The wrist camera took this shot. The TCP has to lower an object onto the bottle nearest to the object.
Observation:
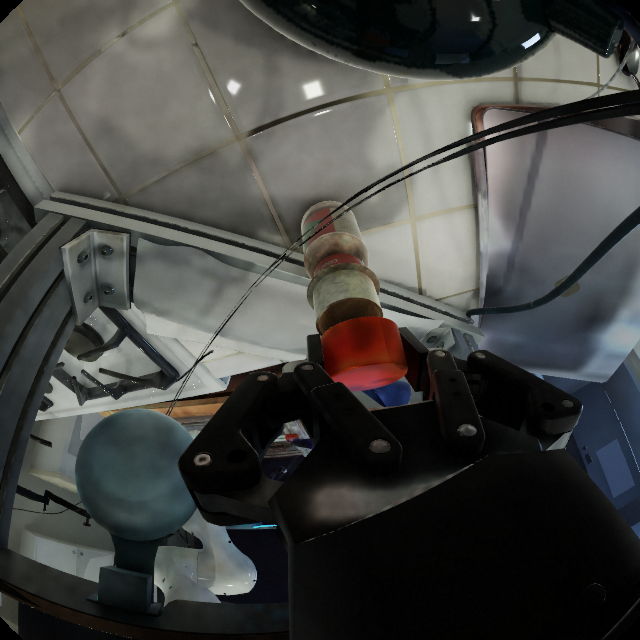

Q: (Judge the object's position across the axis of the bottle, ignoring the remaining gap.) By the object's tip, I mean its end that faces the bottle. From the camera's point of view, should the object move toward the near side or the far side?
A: Toward the near side.

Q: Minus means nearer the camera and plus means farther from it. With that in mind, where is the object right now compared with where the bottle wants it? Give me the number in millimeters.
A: +3 mm

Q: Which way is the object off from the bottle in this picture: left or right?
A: right

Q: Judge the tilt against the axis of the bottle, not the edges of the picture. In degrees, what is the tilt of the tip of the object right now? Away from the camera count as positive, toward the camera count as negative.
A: -13°
